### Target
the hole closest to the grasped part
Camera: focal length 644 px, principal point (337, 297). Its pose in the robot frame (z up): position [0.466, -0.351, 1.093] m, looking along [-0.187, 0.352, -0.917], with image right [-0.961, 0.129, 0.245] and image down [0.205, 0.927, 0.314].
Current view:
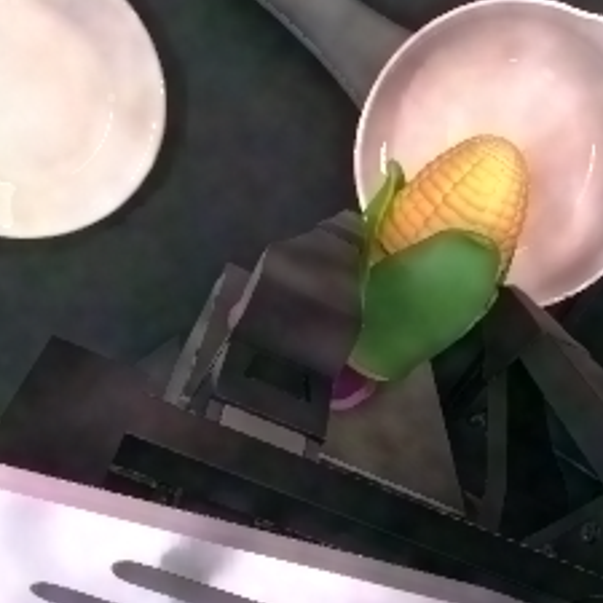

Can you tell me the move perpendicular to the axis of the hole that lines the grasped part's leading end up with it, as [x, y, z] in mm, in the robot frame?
[12.3, -10.3, -6.3]
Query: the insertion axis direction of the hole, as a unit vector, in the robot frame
[0.54, 0.80, -0.25]
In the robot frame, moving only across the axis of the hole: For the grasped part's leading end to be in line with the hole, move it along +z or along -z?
-z
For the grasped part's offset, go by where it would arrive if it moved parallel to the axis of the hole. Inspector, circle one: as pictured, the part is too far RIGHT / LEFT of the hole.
Right
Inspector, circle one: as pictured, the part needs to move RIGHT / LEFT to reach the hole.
Left
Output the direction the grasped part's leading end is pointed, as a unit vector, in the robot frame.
[0.53, 0.80, -0.28]
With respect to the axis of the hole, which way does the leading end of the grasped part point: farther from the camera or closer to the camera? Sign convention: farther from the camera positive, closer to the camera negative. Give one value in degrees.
2.2
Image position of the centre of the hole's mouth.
(305, 348)
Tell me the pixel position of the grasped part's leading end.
(365, 356)
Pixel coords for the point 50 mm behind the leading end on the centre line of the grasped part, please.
(452, 227)
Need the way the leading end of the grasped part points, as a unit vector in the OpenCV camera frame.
[-0.47, 0.76, 0.44]
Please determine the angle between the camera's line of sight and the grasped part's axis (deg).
60.8°
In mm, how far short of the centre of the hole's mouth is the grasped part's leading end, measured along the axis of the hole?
9.0 mm
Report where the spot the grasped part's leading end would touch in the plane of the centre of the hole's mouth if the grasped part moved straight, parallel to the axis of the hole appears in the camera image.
(351, 376)
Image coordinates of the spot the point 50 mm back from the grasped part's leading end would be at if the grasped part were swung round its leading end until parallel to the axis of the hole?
(453, 226)
